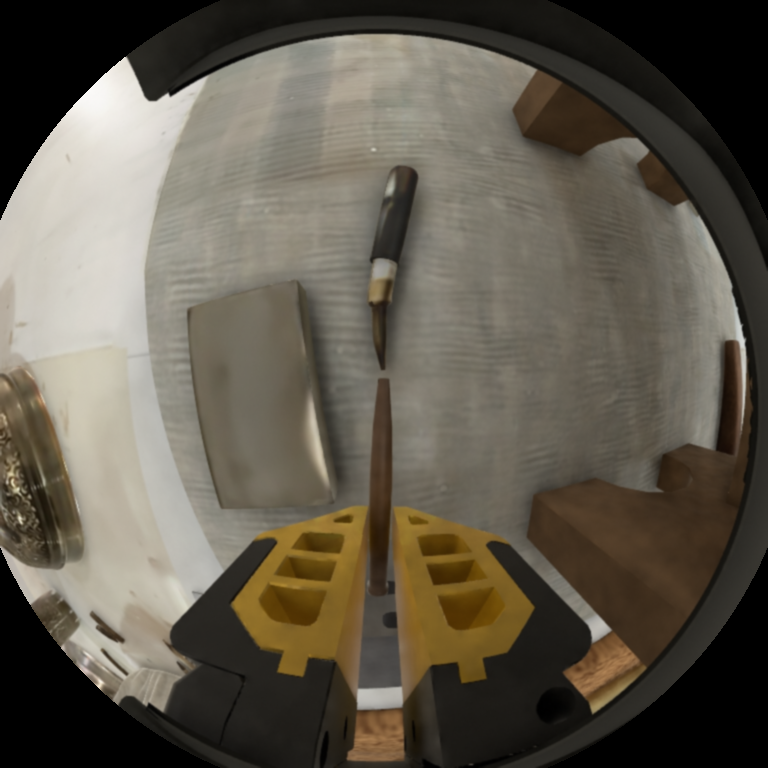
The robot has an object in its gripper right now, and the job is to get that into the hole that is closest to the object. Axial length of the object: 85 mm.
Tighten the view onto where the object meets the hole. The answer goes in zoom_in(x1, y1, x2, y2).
zoom_in(330, 510, 480, 660)
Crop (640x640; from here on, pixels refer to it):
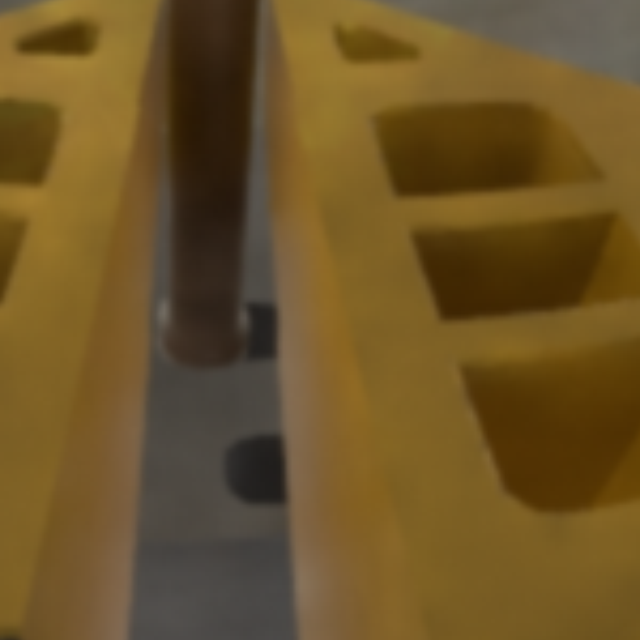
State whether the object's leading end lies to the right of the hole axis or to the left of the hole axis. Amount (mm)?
left, 7.3 mm
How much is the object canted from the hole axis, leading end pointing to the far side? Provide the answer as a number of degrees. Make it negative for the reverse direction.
10
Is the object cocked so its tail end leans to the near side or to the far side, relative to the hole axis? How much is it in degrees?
near side, 10°
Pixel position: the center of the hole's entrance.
(274, 469)
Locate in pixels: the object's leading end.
(203, 341)
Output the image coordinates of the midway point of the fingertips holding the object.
(209, 31)
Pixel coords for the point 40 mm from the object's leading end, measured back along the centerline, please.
(211, 38)
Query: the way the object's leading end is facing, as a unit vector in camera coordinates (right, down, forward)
[-0.03, 0.97, 0.24]
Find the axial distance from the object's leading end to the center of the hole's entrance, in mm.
20.4 mm
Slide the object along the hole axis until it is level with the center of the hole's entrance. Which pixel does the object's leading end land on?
(201, 468)
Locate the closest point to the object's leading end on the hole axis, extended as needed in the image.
(282, 341)
